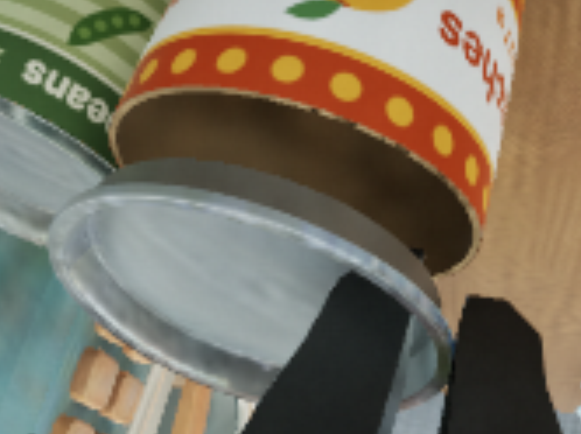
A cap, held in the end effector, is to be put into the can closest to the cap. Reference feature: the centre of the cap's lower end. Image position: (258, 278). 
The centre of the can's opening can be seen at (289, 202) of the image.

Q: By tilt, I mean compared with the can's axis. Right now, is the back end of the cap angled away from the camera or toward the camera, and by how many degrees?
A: Toward the camera, 9 degrees
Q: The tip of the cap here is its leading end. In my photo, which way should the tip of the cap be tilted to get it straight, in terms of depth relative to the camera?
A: Toward the camera
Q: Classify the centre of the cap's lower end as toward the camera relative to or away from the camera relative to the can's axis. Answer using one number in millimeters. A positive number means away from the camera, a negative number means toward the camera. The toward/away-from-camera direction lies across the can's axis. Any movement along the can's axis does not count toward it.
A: 1
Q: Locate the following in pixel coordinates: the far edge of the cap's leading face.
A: (236, 346)
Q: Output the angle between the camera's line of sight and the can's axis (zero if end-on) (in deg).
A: 66°
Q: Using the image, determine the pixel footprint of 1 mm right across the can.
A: 5.9
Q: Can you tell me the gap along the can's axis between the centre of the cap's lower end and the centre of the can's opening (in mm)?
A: 15 mm
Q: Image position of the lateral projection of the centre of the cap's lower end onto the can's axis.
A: (263, 278)
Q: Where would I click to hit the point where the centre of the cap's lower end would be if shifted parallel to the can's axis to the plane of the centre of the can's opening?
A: (284, 202)
